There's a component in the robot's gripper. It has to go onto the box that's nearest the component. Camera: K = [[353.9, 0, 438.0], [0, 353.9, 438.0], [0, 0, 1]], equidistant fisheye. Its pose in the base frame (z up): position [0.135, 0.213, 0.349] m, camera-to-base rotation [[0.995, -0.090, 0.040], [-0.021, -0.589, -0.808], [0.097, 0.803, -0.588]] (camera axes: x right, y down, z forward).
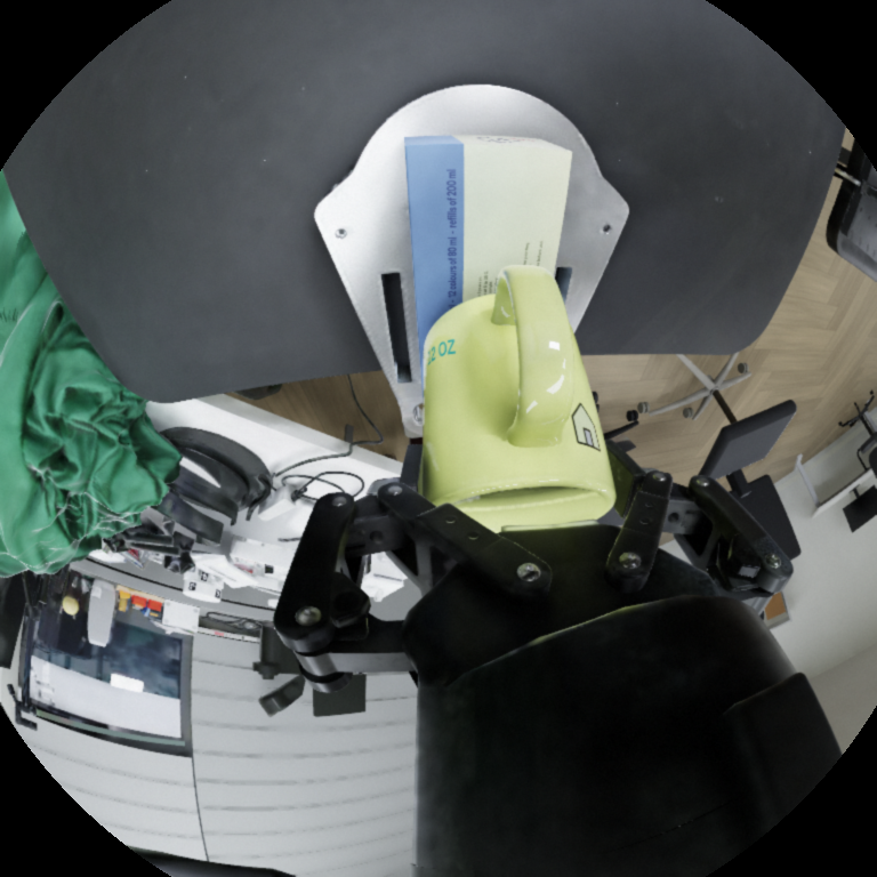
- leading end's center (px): (499,352)
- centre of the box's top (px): (482,331)
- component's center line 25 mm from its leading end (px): (505,387)
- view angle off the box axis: 38 degrees
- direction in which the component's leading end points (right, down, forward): [0.00, -0.87, 0.49]
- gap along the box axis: 8.0 mm
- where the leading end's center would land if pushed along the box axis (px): (496,343)

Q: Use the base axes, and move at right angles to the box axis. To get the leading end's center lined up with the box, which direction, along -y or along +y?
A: +y

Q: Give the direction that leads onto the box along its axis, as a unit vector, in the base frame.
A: [0.00, 0.00, -1.00]

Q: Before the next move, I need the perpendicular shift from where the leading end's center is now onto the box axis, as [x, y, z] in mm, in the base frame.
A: [-9.0, 9.1, 0.0]

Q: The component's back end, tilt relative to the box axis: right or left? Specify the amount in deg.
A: left, 7 degrees

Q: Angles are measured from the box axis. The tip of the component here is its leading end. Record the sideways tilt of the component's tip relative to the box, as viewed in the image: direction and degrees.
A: Right, 7°

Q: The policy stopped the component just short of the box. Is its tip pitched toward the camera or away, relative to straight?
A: Its tip is pitched toward the camera.

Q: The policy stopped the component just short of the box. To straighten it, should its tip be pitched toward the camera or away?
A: Its tip should be pitched away from the camera.

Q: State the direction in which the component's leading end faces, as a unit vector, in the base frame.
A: [0.09, 0.12, -0.99]

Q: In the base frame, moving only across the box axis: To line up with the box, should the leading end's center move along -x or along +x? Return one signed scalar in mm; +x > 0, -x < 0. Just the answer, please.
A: -9.0

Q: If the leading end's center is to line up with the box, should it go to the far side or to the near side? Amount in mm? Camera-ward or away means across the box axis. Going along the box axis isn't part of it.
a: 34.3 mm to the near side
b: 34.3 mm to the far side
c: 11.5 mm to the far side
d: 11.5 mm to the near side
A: d
